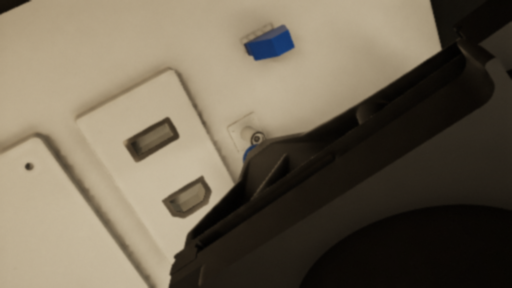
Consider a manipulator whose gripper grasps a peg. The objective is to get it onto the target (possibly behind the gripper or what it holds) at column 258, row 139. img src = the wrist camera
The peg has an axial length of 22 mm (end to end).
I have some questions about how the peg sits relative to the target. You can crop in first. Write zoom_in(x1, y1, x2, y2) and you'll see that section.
zoom_in(200, 90, 300, 190)
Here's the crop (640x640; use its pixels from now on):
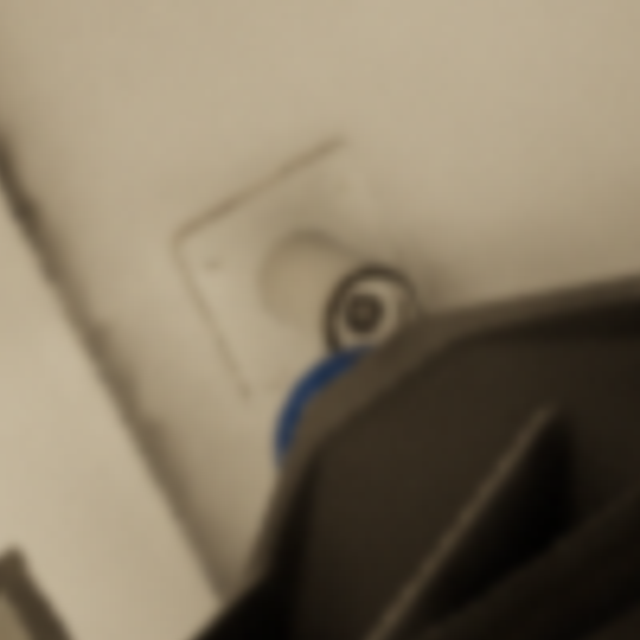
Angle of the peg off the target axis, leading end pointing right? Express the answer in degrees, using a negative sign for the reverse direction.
5
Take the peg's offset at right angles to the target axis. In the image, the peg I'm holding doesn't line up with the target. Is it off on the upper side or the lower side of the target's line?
lower
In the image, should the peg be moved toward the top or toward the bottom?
Top
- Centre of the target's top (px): (375, 319)
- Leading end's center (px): (365, 438)
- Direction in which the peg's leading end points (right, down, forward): [-0.31, -0.23, 0.92]
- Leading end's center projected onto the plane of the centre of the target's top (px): (297, 391)
